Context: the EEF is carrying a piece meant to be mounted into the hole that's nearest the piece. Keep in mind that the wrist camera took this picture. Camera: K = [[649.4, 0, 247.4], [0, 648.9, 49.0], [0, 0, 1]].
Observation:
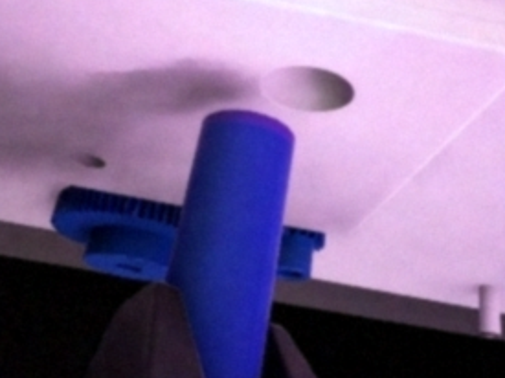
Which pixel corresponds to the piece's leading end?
[248, 130]
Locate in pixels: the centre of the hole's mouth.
[306, 91]
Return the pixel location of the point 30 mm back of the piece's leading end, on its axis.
[212, 317]
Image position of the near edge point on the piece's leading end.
[249, 109]
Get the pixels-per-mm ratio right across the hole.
5.5
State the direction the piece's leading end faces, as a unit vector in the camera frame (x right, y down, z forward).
[0.18, -0.84, 0.52]
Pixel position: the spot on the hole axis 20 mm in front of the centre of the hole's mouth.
[295, 196]
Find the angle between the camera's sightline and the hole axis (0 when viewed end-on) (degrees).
61.3°
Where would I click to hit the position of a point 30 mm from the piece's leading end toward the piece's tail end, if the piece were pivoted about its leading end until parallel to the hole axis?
[219, 318]
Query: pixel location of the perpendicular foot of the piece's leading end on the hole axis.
[300, 146]
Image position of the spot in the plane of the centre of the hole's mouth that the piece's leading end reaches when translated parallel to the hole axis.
[257, 74]
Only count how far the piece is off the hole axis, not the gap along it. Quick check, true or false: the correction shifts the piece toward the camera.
False
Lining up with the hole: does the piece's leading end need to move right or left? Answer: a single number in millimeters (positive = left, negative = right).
-9
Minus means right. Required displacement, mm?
-9 mm
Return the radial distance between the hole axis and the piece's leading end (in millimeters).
10 mm
